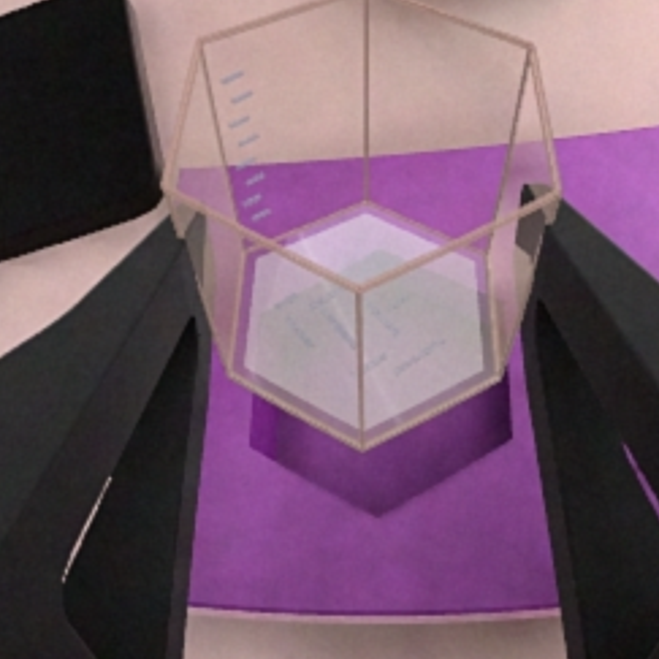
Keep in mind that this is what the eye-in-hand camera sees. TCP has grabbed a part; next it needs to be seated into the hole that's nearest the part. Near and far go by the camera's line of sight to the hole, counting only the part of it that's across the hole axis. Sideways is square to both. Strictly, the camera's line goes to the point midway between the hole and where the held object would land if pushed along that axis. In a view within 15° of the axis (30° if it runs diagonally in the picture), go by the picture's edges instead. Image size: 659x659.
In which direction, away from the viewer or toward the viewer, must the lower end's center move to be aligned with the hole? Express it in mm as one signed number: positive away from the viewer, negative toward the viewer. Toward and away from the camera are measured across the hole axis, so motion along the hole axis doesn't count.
-4.7
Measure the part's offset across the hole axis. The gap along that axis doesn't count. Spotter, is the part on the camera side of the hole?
No
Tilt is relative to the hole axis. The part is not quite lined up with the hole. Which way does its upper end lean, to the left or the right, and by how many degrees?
To the right, 13.2°
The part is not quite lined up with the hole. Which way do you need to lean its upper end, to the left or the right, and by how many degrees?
To the left, 13.2°
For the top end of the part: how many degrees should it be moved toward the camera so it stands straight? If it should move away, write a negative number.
+3.9°
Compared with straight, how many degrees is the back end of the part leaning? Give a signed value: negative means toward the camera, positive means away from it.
+3.9°
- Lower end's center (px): (365, 317)
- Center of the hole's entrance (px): (378, 376)
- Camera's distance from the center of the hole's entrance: 14.4 cm
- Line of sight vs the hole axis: 21.2°
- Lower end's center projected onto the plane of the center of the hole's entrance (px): (379, 345)
